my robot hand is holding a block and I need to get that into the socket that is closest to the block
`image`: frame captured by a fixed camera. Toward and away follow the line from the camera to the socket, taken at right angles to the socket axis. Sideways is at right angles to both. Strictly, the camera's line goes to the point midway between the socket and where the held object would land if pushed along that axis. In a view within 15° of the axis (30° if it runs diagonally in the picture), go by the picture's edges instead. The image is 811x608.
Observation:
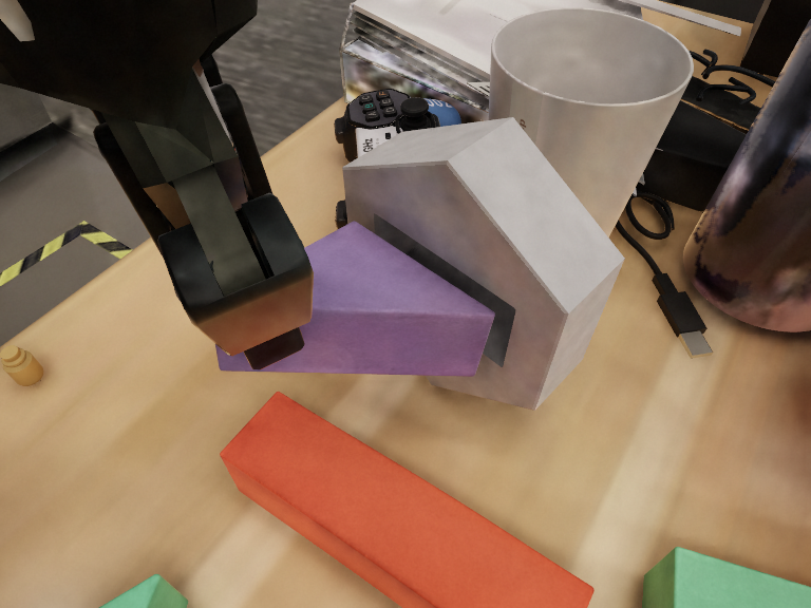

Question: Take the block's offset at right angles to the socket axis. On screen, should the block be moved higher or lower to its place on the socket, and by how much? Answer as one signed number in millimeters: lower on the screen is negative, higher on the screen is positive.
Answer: -3.8 mm

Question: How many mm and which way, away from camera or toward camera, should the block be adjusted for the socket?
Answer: 5.0 mm toward the camera.

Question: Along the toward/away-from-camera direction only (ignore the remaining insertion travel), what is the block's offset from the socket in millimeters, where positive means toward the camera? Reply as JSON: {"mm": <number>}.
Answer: {"mm": -5.0}

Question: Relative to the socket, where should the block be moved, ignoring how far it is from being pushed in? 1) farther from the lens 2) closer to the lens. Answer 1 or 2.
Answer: 2

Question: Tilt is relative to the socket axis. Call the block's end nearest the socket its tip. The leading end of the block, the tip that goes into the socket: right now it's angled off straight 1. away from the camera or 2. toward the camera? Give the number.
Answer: 1

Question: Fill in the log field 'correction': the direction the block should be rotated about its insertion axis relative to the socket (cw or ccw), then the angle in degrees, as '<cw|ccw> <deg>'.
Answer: ccw 2

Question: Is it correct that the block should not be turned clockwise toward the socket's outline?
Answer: Yes
